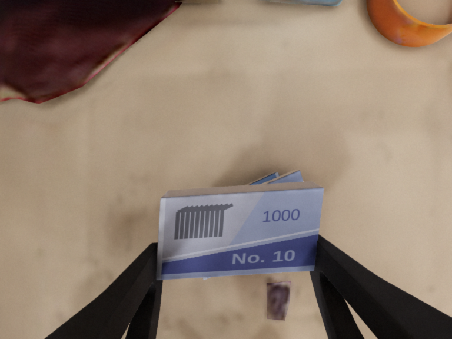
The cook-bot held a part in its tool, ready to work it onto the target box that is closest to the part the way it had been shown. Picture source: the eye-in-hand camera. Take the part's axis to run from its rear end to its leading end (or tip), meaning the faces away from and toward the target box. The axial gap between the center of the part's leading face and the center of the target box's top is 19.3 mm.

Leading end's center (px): x=236, y=223
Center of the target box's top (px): x=251, y=225
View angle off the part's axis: 20°
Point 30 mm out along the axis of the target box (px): x=258, y=241
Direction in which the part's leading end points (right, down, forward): [-0.01, -0.14, 0.99]
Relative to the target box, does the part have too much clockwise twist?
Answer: Yes.
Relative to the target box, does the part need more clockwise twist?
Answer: No.
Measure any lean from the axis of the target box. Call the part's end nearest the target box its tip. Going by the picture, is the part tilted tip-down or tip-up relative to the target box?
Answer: tip-up
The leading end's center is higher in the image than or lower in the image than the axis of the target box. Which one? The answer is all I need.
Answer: Higher
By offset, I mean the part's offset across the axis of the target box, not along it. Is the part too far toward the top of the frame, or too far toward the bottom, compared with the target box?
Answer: Too far toward the top
